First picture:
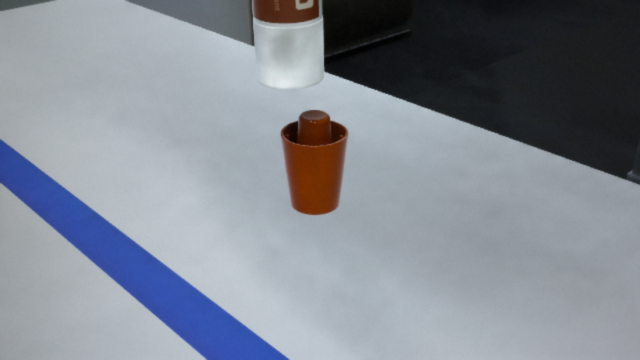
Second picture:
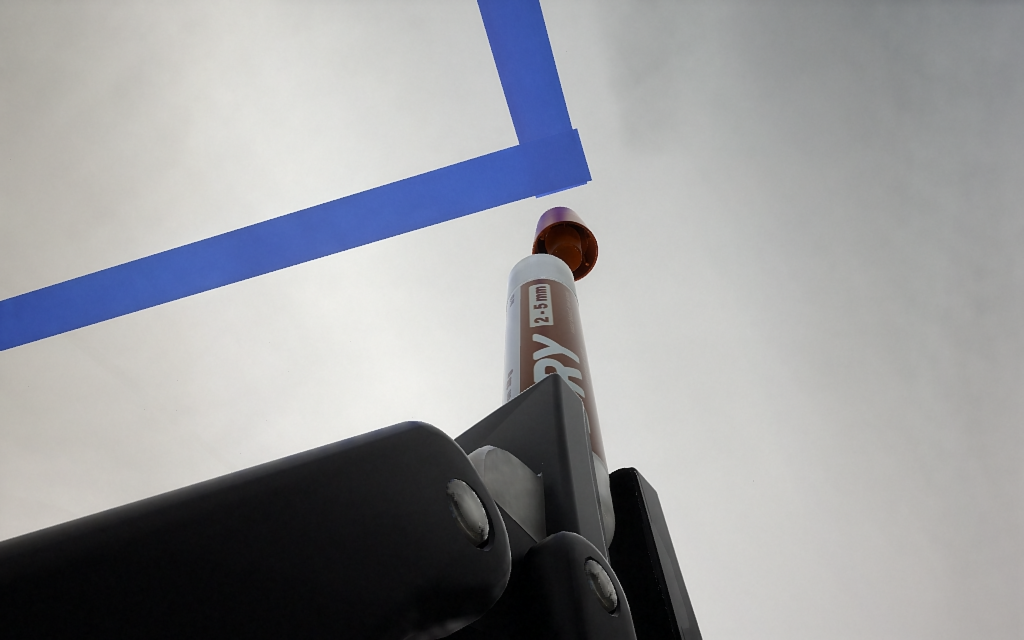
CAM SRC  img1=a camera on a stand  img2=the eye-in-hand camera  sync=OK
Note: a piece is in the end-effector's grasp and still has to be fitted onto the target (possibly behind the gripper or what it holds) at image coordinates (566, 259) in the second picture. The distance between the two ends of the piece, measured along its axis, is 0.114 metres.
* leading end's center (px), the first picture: (290, 77)
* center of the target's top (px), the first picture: (314, 115)
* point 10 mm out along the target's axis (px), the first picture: (313, 81)
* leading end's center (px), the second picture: (540, 284)
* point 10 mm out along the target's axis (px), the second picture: (569, 271)
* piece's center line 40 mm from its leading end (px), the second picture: (545, 357)
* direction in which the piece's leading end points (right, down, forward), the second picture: [0.01, -0.44, 0.90]
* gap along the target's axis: 13.2 mm
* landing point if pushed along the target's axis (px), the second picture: (538, 266)
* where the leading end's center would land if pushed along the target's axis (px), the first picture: (291, 123)

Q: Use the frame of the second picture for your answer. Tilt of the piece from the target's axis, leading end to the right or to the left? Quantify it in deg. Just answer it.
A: right, 1 deg

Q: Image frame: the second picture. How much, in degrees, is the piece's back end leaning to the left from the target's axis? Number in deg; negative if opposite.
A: +1

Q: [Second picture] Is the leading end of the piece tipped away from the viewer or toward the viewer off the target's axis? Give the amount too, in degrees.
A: 0 deg

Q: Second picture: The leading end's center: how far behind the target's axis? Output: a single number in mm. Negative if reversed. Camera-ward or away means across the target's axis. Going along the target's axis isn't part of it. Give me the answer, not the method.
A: +0.7

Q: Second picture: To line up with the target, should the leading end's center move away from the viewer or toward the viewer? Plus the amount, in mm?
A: toward, 0.7 mm

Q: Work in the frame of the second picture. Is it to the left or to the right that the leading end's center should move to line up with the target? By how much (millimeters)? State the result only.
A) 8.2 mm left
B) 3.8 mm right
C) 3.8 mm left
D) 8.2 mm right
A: D

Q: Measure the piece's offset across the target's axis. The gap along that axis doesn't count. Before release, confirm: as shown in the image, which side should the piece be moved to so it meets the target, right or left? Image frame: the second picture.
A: Right
